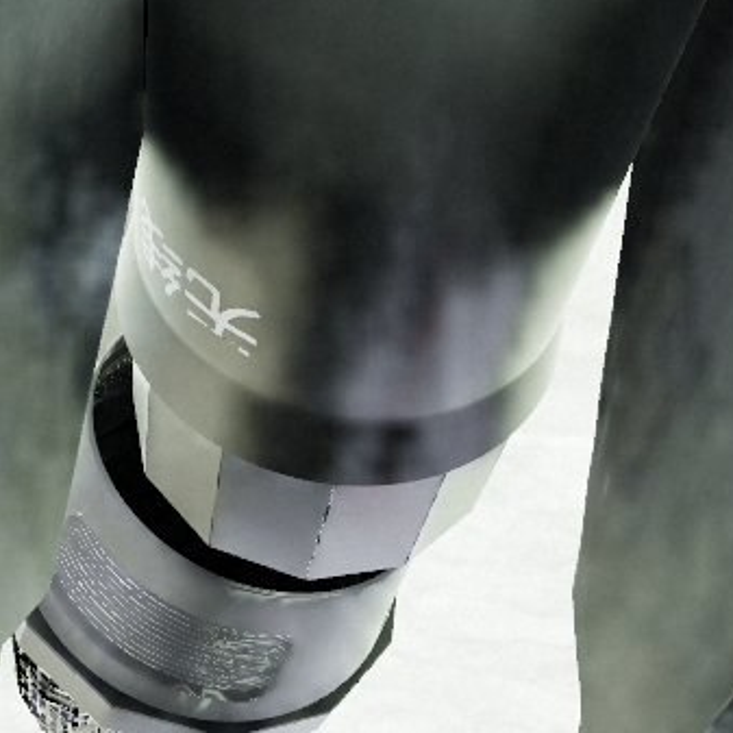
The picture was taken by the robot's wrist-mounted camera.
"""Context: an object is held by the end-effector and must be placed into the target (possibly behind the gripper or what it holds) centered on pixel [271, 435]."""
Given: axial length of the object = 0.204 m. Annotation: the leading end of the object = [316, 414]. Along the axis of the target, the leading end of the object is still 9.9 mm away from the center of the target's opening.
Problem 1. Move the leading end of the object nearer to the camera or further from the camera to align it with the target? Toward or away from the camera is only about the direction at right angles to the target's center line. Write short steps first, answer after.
Leading end at [316, 414], target at [271, 435]
Gap along the axis ≈ 9.9 mm
Pushed straight in, it lands at [285, 467]
Its miss has a component of 21.1 px nearer to the camera
Scale that way ≈ 6.92 px/mm
Offset = 21.1 / 6.92 = 3.0 mm
Answer: further

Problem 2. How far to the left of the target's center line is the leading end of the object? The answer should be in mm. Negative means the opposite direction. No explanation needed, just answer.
-3.1

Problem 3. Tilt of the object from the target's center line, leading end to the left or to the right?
right

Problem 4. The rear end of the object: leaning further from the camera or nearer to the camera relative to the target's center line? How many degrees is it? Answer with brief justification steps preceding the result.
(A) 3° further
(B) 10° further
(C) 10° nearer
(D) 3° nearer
If it were straight, the object would be seen about 43° from end-on
It's seen about 33° from end-on
Its rear end leans 43 - 33 = 10° nearer to the camera, so its leading end points further from the camera
Answer: C
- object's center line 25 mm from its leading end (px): [351, 262]
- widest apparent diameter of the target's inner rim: 361 px
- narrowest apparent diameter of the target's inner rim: 273 px
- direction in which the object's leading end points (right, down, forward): [-0.16, 0.58, 0.80]
